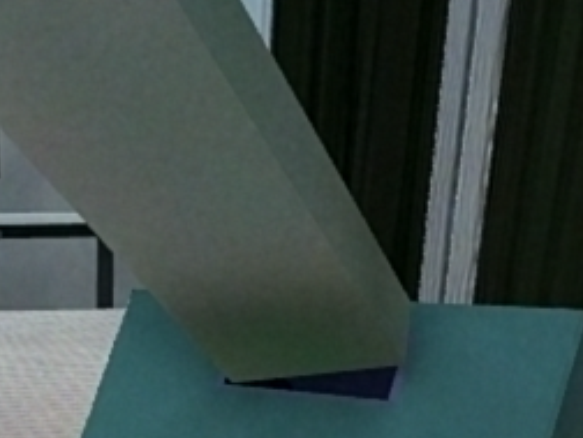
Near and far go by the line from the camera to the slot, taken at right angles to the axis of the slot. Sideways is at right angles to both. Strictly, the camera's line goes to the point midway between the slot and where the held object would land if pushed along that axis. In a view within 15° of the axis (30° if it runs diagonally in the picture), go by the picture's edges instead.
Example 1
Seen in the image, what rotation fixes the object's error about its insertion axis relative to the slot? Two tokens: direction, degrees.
clockwise 11.0
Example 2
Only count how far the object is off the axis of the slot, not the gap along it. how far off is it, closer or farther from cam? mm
closer, 1.7 mm
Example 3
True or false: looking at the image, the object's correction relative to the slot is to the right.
False
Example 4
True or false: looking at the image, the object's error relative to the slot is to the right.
True
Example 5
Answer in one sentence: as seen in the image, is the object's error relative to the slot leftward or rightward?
Its error is rightward.
